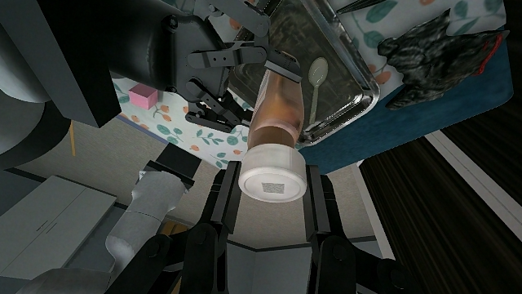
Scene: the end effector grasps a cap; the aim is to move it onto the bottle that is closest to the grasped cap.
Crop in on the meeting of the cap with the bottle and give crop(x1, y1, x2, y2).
crop(220, 110, 340, 230)
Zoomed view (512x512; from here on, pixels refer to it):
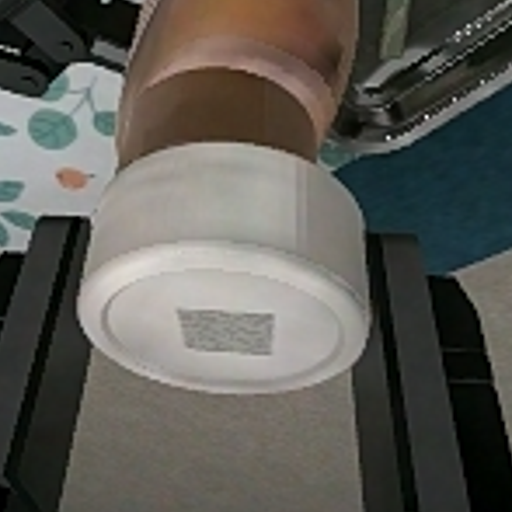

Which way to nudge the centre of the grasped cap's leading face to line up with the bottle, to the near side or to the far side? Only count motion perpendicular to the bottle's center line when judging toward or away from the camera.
Far side

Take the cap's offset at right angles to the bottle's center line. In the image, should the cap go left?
Yes

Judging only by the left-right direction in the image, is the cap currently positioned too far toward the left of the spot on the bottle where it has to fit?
No

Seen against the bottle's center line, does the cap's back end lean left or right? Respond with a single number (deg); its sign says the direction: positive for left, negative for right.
-1

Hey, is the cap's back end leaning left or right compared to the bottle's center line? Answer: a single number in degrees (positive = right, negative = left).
+1

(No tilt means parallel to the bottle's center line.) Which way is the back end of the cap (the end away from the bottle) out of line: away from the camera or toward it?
Away from the camera
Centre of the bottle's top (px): [213, 214]
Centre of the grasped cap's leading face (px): [227, 231]
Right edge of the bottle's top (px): [320, 224]
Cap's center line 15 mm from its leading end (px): [221, 317]
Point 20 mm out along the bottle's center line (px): [203, 314]
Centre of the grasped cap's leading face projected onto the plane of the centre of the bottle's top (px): [230, 186]
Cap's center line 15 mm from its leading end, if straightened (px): [221, 315]
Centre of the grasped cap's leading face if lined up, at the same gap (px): [209, 258]
